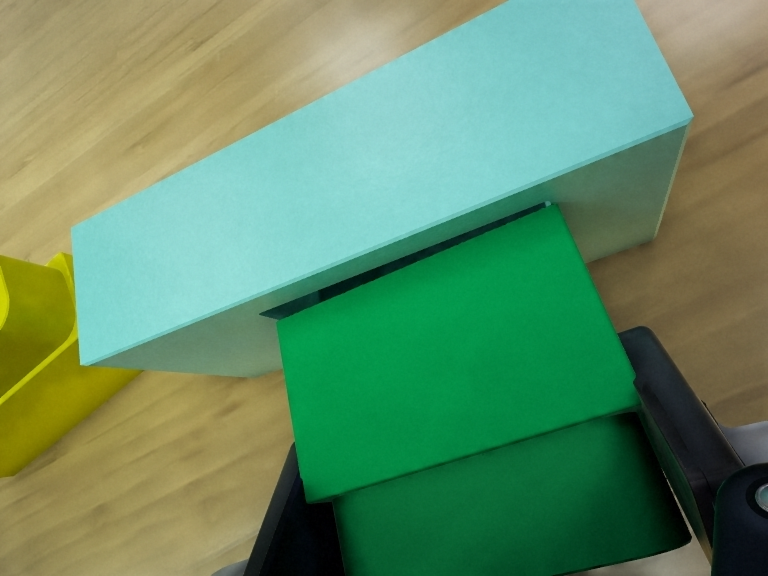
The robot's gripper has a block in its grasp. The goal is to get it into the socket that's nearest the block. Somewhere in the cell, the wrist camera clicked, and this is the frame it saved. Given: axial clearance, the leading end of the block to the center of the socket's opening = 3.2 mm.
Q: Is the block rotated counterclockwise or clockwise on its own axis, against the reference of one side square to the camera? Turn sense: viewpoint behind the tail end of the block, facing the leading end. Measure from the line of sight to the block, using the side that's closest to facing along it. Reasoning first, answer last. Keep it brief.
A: Across its leading end, its midline runs from (311, 337) to (566, 234)
Square to the camera, that would run from (298, 329) to (565, 249)
So it's rolled about 13° counterclockwise
Answer: counterclockwise

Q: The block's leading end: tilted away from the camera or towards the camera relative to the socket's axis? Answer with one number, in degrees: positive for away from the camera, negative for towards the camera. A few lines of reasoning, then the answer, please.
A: If it were straight, the block would be seen about 74° from end-on
It's seen about 67° from end-on
Its tail end leans 74 - 67 = 7° towards the camera, so its leading end points away from the camera
Answer: +7
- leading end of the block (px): (429, 290)
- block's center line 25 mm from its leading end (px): (461, 396)
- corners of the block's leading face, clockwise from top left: (273, 321), (557, 201), (573, 260), (341, 350)
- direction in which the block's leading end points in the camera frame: [-0.23, -0.88, 0.42]
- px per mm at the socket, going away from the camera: 1.3
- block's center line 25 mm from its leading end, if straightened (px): (460, 398)
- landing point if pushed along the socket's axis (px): (425, 277)
